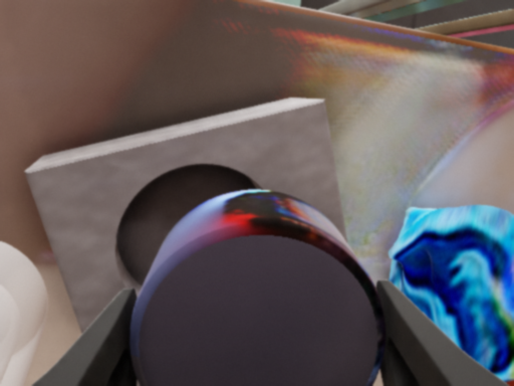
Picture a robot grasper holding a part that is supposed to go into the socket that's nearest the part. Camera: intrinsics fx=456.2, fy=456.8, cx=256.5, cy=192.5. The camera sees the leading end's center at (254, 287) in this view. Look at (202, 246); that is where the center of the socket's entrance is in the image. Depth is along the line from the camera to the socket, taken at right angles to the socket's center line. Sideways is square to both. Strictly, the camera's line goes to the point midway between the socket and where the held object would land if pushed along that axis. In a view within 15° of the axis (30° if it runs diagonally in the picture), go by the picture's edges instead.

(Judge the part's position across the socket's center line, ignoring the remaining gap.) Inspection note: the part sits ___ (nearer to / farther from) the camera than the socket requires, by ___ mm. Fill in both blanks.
Farther from, 6.1 mm
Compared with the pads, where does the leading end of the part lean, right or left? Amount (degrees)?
1 degree left
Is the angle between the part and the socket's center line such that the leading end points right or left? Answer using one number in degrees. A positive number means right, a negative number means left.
+12
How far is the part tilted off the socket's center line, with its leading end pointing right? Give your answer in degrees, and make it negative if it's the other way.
+12
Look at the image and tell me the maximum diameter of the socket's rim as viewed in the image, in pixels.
169
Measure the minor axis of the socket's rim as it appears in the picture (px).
156
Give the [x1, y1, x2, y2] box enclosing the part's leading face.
[152, 189, 354, 376]
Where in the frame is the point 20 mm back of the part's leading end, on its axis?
(257, 319)
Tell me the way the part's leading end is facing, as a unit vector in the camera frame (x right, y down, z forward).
[-0.04, -0.23, 0.97]
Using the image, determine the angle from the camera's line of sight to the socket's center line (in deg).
21
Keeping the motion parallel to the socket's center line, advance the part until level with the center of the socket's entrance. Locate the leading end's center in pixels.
(228, 248)
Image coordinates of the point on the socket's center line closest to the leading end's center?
(222, 286)
